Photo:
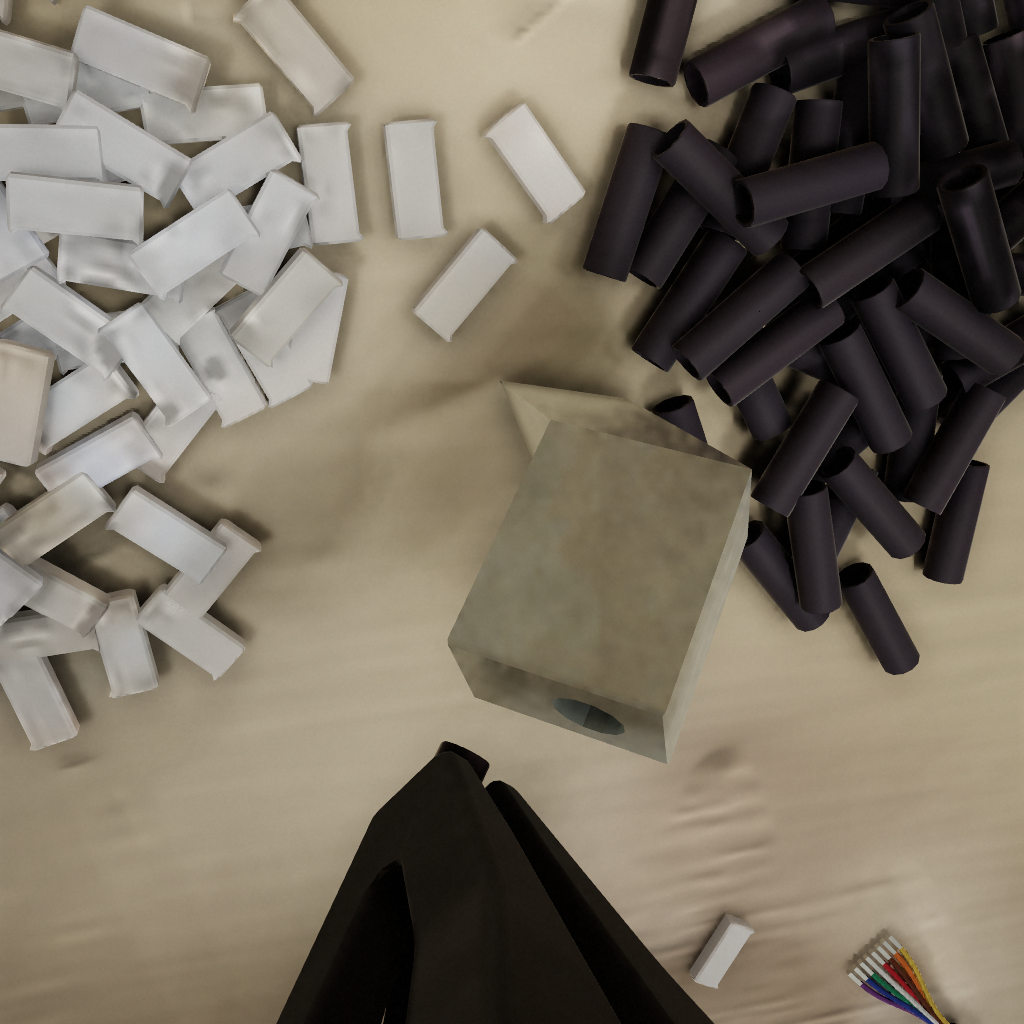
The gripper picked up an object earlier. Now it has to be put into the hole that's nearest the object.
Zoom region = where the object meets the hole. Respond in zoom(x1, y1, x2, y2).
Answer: zoom(330, 520, 750, 940)
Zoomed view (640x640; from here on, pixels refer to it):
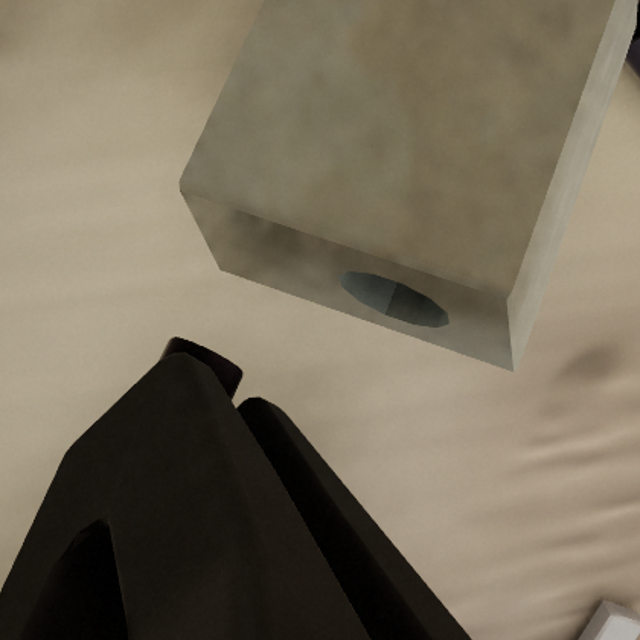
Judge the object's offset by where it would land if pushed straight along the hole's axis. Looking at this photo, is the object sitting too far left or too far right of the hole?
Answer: It's sitting too far left.
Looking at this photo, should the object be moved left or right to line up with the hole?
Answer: It should be moved right.
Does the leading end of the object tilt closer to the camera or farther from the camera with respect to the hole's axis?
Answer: Closer
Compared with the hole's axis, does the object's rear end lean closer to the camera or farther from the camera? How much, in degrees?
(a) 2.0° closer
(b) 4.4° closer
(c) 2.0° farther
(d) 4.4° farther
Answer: d
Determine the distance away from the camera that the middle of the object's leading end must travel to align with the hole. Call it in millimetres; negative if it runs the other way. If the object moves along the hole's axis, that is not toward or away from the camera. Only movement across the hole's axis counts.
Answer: -15.3
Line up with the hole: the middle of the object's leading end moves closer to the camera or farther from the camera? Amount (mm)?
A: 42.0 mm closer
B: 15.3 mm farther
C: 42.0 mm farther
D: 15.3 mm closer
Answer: D
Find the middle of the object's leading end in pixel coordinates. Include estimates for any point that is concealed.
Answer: (207, 354)
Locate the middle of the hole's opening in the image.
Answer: (393, 299)
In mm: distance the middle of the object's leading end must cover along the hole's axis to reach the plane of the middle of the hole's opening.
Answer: 5.7 mm
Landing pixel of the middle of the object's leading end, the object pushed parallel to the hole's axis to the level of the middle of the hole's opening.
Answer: (235, 291)
